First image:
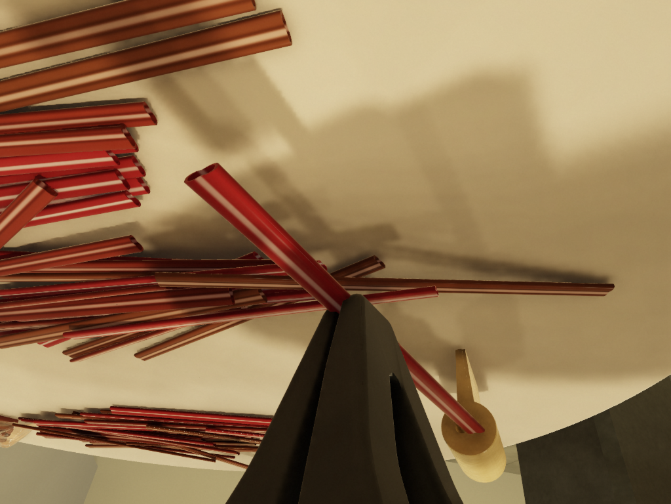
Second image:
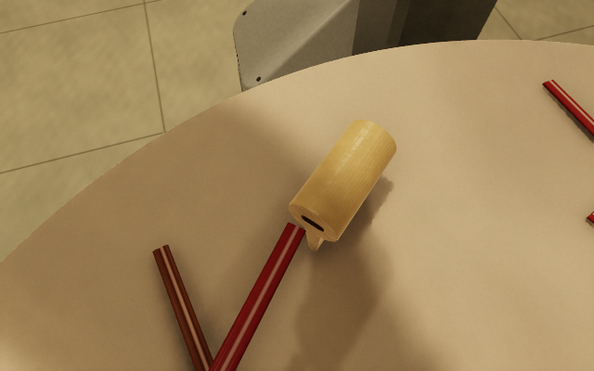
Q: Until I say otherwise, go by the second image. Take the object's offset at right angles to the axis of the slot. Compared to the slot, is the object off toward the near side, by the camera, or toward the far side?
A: Toward the near side, 2.0 mm.
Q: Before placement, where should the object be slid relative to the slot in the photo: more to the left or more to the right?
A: It should be slid more to the right.
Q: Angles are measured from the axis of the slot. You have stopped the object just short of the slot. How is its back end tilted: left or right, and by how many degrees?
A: Right, 8°
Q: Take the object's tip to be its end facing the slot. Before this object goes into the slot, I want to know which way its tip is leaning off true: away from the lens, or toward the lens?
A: Away from the lens
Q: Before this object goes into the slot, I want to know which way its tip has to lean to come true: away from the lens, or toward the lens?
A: Toward the lens
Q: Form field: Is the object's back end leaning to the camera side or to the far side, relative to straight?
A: The back end leans 4° to the camera side.
